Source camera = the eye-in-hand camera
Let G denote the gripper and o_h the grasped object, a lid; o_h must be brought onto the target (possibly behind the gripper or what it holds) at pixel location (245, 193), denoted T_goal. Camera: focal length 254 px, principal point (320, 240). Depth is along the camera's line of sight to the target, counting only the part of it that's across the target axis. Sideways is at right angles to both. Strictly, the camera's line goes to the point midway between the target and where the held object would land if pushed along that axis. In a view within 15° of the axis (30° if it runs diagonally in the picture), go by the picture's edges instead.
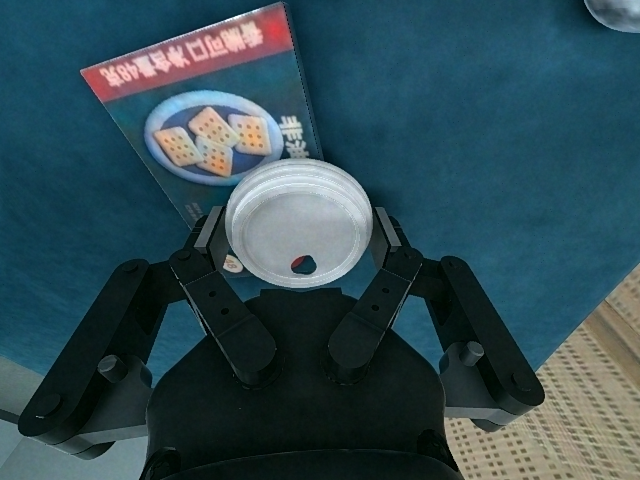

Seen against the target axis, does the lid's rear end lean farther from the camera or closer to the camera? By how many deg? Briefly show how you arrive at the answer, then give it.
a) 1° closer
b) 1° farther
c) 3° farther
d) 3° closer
Leading end at (300, 228)
10 mm back along its center line: (300, 239)
If it were straight, that would be at (299, 239)
The difference has a component of 0.8 px closer to the camera
At about 1.41 px/mm, that's 0.8 / 1.41 = 0.6 mm
Its rear end leans asin(0.6 / 10) = 3° that way, so its leading end points farther from the camera
Answer: d
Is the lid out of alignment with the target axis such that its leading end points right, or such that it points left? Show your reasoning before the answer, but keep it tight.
Leading end at (300, 228)
10 mm back along its center line: (300, 239)
If it were straight, that would be at (299, 239)
The difference has a component of 1.6 px right
At about 1.82 px/mm, that's 1.6 / 1.82 = 0.9 mm
Its rear end leans asin(0.9 / 10) = 5° that way, so its leading end points left
Answer: Left
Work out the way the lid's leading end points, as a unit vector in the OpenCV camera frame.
[-0.07, -0.63, 0.77]
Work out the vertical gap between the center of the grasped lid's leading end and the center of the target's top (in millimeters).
13.9
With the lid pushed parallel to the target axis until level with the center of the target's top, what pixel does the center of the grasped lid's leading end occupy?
(302, 214)
